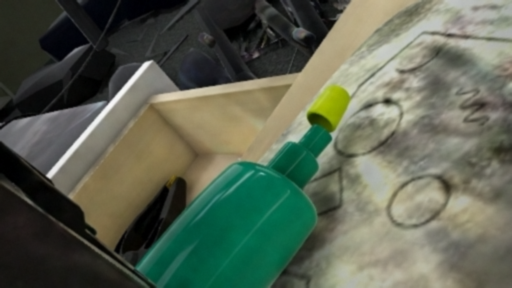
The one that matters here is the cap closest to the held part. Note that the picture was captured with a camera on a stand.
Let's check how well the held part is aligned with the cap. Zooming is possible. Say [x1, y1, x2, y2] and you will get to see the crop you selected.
[270, 90, 370, 190]
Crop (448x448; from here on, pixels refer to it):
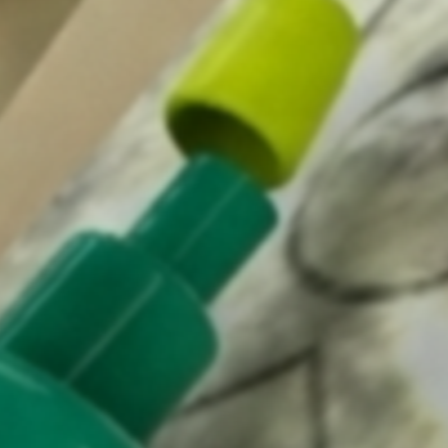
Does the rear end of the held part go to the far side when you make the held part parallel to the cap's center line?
no
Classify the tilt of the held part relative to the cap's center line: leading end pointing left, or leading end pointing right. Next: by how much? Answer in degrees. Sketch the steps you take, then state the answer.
Leading end at (235, 190)
20 mm back along its center line: (76, 376)
If it were straight, that would be at (113, 384)
The difference has a component of 34.9 px left
At about 13.15 px/mm, that's 34.9 / 13.15 = 2.7 mm
Its rear end leans asin(2.7 / 20) = 8° that way, so its leading end points right
Answer: right, 8°
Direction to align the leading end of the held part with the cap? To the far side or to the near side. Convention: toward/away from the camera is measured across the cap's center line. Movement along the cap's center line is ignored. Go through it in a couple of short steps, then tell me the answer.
Leading end at (235, 190), cap at (224, 146)
Gap along the axis ≈ 2.2 mm
Pushed straight in, it lands at (248, 170)
Its miss has a component of 7.6 px to the far side
Scale that way ≈ 6.49 px/mm
Offset = 7.6 / 6.49 = 1.2 mm
Answer: near side
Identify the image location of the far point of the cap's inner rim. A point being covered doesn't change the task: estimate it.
(207, 173)
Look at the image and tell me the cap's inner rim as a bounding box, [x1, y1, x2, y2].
[170, 104, 279, 188]
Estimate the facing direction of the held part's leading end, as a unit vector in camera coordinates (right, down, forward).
[0.64, -0.72, 0.27]
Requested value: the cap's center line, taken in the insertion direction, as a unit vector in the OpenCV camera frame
[0.51, -0.74, 0.44]
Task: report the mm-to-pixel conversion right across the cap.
12.7
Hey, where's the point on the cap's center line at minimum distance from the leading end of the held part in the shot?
(211, 166)
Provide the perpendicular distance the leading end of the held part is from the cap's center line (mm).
2.9 mm
